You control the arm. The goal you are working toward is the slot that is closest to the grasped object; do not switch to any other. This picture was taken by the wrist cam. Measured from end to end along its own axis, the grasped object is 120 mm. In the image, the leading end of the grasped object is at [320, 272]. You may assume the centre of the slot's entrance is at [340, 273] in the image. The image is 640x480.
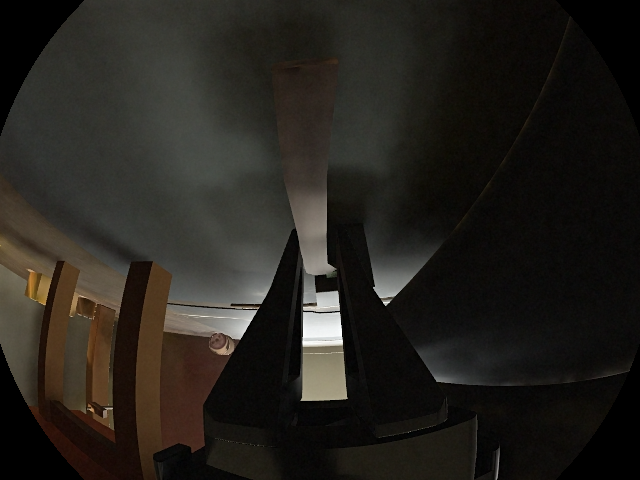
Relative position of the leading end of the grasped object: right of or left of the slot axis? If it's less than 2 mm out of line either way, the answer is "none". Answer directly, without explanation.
left

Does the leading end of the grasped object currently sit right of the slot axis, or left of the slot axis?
left

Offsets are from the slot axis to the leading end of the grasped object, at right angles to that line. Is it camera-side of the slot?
Yes.

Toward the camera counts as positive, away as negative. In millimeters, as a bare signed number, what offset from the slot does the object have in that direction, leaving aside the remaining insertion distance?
2.9

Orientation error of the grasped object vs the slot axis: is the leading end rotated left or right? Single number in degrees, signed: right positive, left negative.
-1

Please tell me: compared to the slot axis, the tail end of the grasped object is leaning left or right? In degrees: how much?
right, 1°

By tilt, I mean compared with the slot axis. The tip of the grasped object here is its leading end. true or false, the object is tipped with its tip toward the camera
false

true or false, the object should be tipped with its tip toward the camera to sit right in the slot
true
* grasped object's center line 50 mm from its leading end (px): [320, 241]
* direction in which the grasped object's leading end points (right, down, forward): [0.01, 0.38, 0.93]
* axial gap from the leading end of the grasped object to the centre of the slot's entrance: 6.6 mm
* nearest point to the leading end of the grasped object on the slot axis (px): [341, 269]
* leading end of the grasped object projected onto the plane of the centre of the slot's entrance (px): [321, 276]
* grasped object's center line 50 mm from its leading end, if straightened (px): [319, 227]
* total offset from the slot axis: 12.4 mm
